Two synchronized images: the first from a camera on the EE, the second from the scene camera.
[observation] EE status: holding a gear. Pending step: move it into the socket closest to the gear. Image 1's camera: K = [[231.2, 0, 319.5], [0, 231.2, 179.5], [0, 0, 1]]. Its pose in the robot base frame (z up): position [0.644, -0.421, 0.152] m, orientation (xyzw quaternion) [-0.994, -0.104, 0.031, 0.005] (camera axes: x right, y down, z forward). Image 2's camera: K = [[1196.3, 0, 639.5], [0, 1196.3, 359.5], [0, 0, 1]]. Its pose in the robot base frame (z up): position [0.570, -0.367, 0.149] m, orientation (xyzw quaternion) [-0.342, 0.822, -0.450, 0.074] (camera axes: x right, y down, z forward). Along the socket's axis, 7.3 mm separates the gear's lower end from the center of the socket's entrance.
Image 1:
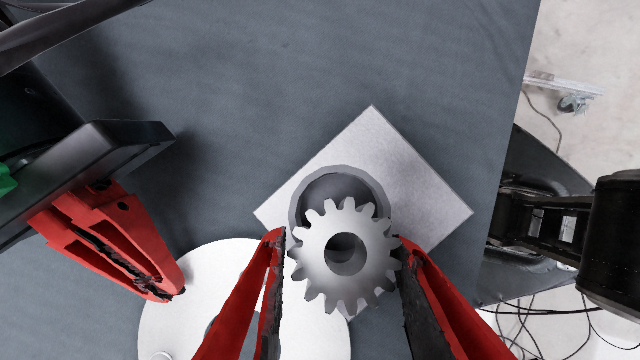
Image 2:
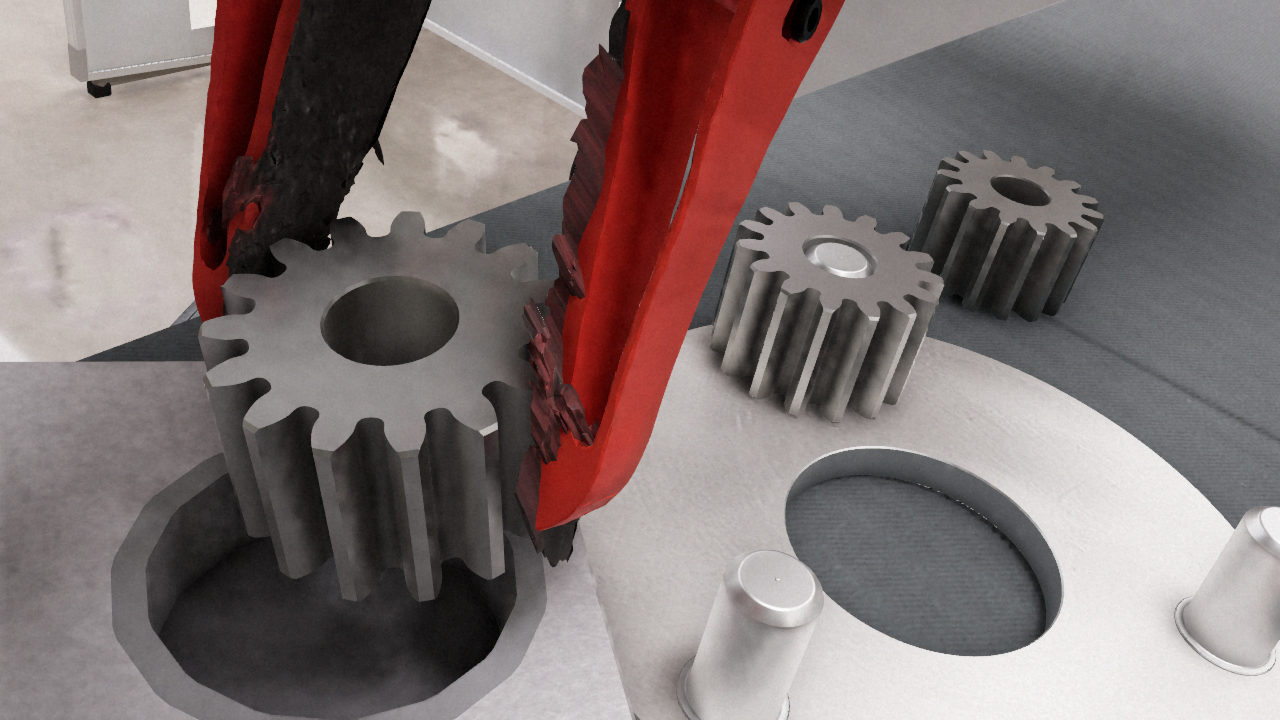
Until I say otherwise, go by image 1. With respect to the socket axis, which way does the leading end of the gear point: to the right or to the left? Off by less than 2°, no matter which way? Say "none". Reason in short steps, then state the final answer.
Leading end at (339, 246)
20 mm back along its center line: (343, 251)
If it were straight, that would be at (340, 260)
The difference has a component of 3.6 px to the right
At about 2.6 px/mm, that's 3.6 / 2.6 = 1.4 mm
Its back end leans asin(1.4 / 20) = 4° that way, so its leading end points to the left
Answer: Left
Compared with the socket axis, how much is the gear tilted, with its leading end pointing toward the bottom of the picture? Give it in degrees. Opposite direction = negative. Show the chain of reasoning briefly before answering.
Leading end at (339, 246)
20 mm back along its center line: (343, 251)
If it were straight, that would be at (340, 260)
The difference has a component of 8.7 px toward the top of the picture
At about 2.61 px/mm, that's 8.7 / 2.61 = 3.3 mm
Its back end leans asin(3.3 / 20) = 9° that way, so its leading end points toward the bottom of the picture
Answer: 9
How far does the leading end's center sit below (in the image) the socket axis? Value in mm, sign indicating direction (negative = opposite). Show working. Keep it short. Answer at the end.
Leading end at (339, 246), socket at (338, 215)
Gap along the axis ≈ 7.3 mm
Pushed straight in, it lands at (338, 242)
Its miss has a component of 26.8 px toward the bottom of the picture
Scale that way ≈ 1.99 px/mm
Offset = 26.8 / 1.99 = 13.5 mm
Answer: 13.5
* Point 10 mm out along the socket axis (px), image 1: (339, 218)
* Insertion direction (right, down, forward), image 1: [0.06, 0.02, 1.00]
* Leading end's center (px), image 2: (409, 468)
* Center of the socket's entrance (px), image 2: (338, 568)
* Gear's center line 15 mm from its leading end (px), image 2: (398, 385)
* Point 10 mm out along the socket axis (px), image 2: (341, 510)
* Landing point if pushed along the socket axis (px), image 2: (405, 509)
